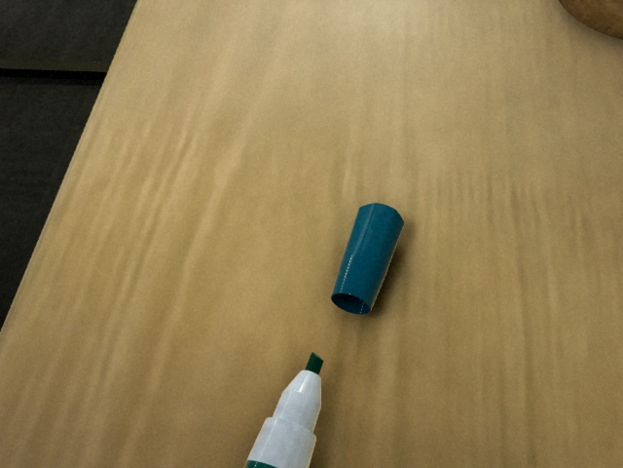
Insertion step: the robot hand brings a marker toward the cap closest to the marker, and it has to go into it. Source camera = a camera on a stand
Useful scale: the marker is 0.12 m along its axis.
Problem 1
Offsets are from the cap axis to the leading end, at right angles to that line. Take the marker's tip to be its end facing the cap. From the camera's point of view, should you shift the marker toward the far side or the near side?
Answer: The far side

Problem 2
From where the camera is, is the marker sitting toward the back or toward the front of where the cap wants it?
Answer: front

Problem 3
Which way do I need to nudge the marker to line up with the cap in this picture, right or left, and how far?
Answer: Right, 4.6 mm

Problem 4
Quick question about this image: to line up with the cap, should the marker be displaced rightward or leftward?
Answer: It should be displaced rightward.
